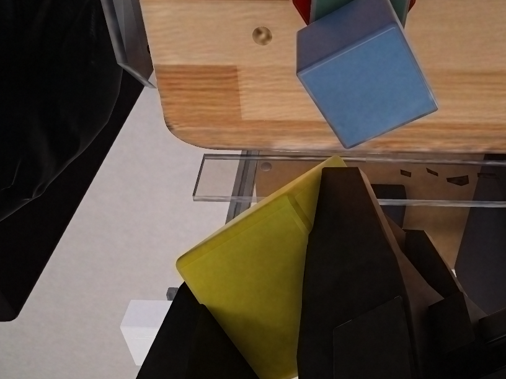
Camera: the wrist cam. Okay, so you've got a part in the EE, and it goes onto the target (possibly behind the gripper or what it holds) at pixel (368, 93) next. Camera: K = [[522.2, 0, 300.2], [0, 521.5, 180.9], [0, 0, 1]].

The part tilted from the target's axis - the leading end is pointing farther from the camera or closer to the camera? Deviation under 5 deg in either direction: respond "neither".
Farther
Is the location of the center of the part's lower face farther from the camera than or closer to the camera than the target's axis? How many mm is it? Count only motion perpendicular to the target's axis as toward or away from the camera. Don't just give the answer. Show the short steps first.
Leading end at [324, 239], target at [368, 93]
Gap along the axis ≈ 42.1 mm
Pushed straight on, it lands at [326, 131]
Its miss has a component of 36.1 px farther from the camera
Scale that way ≈ 3.08 px/mm
Offset = 36.1 / 3.08 = 11.7 mm
So: Farther, 11.7 mm
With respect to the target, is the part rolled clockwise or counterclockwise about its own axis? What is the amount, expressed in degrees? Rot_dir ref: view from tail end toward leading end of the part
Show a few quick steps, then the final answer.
Across its leading end, its midline runs from [288, 183] to [360, 294]
Matched to the target, that would run from [297, 179] to [350, 297]
So it's rolled about 10° counterclockwise
So: Counterclockwise, 10 deg
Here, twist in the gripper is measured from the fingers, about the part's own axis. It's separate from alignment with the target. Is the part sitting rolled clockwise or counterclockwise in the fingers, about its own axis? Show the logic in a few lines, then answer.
Across its leading end, its midline runs from [288, 183] to [360, 294]
Square in the fingers, that would run from [286, 184] to [362, 292]
So it's rolled about 2° clockwise
So: Clockwise
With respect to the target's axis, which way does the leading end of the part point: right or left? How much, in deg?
Right, 17 deg
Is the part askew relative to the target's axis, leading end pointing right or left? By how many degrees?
Right, 17 deg
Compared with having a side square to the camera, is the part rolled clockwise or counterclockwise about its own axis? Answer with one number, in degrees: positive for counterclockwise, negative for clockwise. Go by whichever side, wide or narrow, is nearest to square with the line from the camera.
-18
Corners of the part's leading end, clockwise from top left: [242, 212], [339, 151], [415, 268], [310, 316]
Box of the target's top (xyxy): [293, 21, 441, 152]
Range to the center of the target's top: 14.3 cm
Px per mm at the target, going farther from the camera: 3.3
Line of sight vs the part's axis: 30 deg
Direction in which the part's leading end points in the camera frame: [0.37, -0.28, 0.88]
